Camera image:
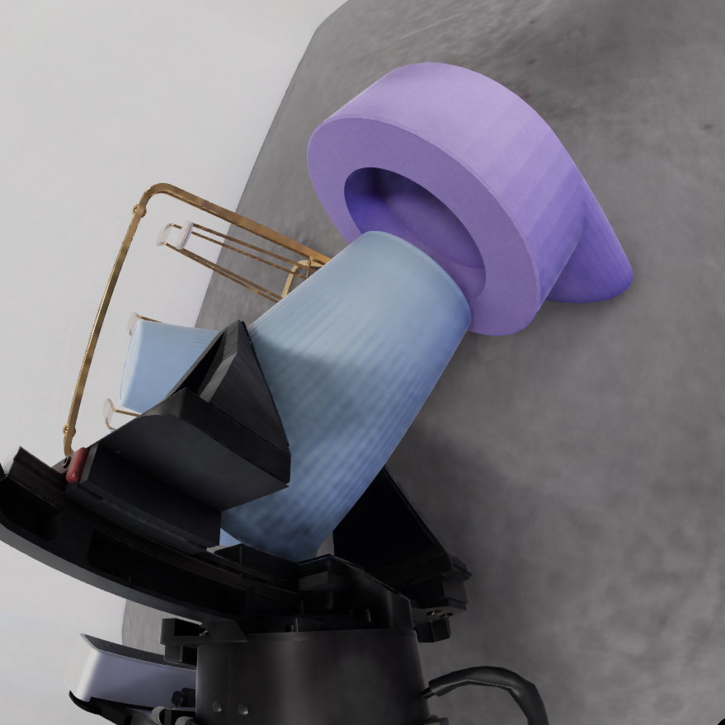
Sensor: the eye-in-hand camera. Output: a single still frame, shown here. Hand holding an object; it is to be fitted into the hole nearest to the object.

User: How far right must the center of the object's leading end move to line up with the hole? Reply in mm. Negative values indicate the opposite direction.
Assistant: -11.8
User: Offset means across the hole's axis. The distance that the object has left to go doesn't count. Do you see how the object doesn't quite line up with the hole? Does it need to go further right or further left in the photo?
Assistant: It needs to go further left.
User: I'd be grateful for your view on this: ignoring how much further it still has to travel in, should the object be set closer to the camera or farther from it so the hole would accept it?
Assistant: closer
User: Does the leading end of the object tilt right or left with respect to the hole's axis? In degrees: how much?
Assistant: left, 1°
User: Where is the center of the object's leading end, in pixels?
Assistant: [414, 281]
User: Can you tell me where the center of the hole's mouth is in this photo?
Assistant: [410, 239]
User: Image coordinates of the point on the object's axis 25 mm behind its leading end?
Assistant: [375, 327]
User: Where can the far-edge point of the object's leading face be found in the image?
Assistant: [398, 296]
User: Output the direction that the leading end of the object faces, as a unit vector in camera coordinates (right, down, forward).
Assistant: [0.67, -0.73, 0.17]
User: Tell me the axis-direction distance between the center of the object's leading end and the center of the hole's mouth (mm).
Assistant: 1.3 mm
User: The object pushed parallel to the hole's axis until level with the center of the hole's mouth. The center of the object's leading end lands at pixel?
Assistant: [416, 279]
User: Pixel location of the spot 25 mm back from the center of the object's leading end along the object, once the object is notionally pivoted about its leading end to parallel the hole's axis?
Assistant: [375, 326]
